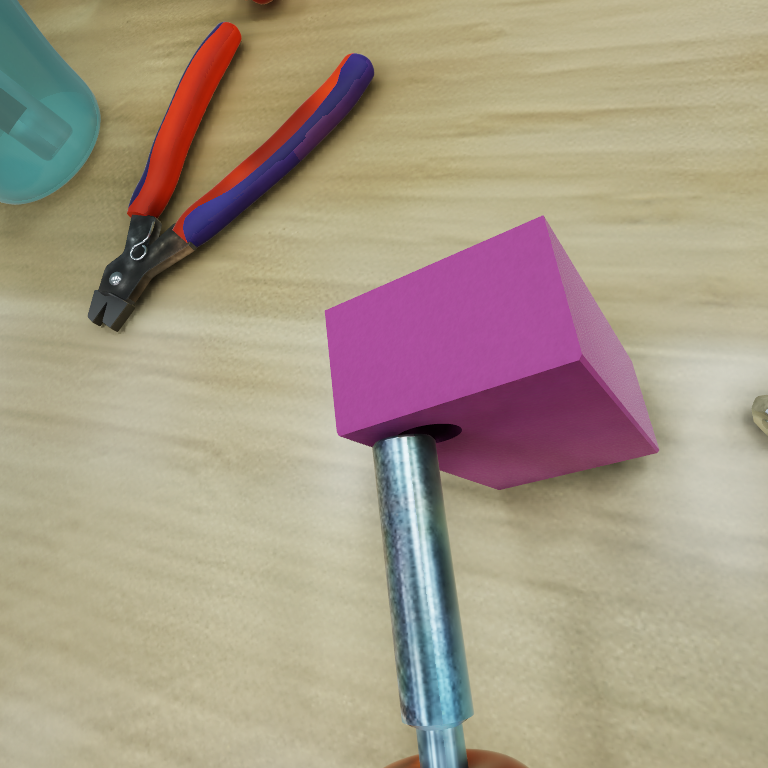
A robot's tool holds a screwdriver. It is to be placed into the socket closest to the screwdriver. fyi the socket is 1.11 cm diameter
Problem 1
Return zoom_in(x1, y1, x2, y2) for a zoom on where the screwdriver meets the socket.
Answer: zoom_in(230, 340, 560, 670)
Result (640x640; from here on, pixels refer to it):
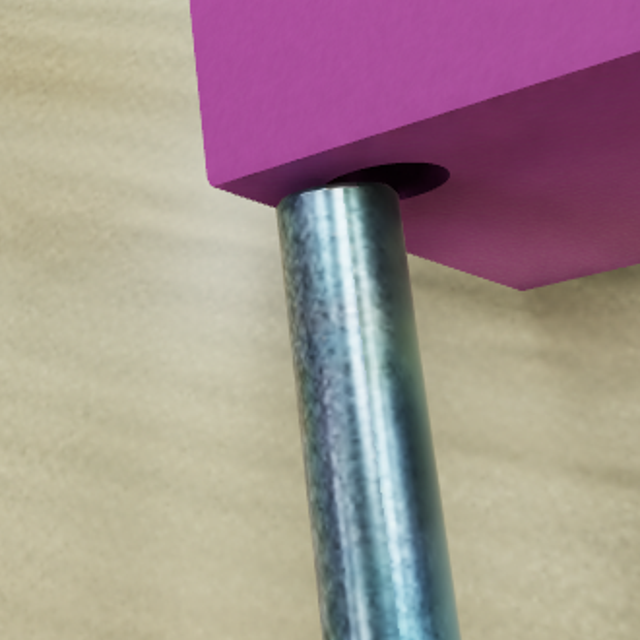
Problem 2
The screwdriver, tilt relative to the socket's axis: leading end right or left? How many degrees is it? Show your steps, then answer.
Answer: Leading end at (336, 196)
30 mm back along its center line: (384, 581)
If it were straight, that would be at (391, 582)
The difference has a component of 7.4 px left
At about 13.37 px/mm, that's 7.4 / 13.37 = 0.6 mm
Its rear end leans asin(0.6 / 30) = 1° that way, so its leading end points right
Answer: right, 1 degree
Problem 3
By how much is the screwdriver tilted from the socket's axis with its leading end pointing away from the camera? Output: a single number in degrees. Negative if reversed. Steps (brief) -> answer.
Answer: If it were straight, the screwdriver would be seen about 73° from end-on
It's seen about 77° from end-on
Its rear end leans 77 - 73 = 4° farther from the camera, so its leading end points closer to the camera
Answer: -4
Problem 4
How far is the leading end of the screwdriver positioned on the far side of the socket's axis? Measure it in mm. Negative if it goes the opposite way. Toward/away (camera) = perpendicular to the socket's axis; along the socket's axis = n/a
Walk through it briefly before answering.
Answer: Leading end at (336, 196), socket at (385, 184)
Gap along the axis ≈ 0.9 mm
Pushed straight in, it lands at (334, 186)
Its miss has a component of 5.8 px closer to the camera
Scale that way ≈ 3.46 px/mm
Offset = 5.8 / 3.46 = 1.7 mm
Answer: -1.7
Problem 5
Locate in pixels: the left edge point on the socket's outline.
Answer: (320, 194)
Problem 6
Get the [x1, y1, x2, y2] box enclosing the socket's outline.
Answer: [320, 162, 449, 204]
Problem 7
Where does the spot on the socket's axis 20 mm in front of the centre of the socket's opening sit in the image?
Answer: (423, 425)
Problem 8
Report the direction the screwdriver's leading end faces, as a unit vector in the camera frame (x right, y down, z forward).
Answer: [-0.11, -0.94, 0.31]
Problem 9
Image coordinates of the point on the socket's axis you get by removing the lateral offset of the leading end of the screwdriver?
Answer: (386, 194)
